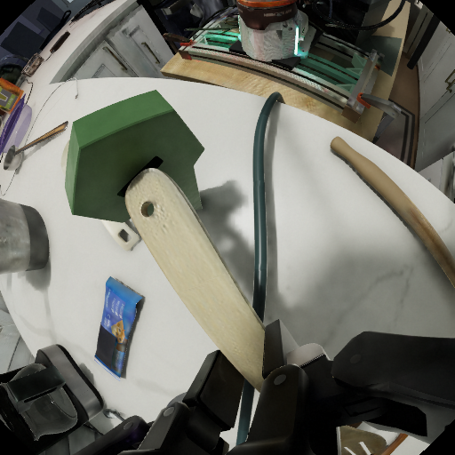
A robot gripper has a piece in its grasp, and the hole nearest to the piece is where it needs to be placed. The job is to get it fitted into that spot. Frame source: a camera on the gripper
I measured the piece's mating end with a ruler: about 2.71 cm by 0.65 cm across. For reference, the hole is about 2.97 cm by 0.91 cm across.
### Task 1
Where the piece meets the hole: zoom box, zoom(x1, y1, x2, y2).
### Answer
zoom(50, 100, 320, 370)
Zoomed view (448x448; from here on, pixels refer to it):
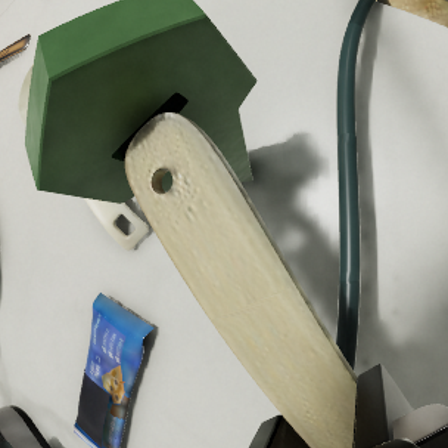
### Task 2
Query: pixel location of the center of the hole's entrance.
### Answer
(149, 129)
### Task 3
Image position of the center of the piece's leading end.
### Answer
(148, 126)
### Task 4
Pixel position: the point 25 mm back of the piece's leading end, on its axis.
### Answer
(187, 194)
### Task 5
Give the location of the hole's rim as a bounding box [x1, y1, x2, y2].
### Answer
[112, 92, 187, 161]
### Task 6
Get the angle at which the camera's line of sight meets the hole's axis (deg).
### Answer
53.4
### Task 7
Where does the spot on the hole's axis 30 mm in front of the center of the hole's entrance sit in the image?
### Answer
(194, 205)
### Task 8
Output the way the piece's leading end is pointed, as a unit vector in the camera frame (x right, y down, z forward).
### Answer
[-0.57, -0.82, 0.10]
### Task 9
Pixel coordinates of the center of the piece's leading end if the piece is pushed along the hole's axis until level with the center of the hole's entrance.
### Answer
(145, 122)
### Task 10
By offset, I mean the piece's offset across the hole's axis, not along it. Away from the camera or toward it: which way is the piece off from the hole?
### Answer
toward
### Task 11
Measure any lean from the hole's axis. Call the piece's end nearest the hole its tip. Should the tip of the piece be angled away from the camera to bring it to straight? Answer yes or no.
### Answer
yes
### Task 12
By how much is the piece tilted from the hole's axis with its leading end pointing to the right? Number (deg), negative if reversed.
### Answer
-0.3
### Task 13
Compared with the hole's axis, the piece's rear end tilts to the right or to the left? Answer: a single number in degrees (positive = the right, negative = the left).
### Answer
0.3
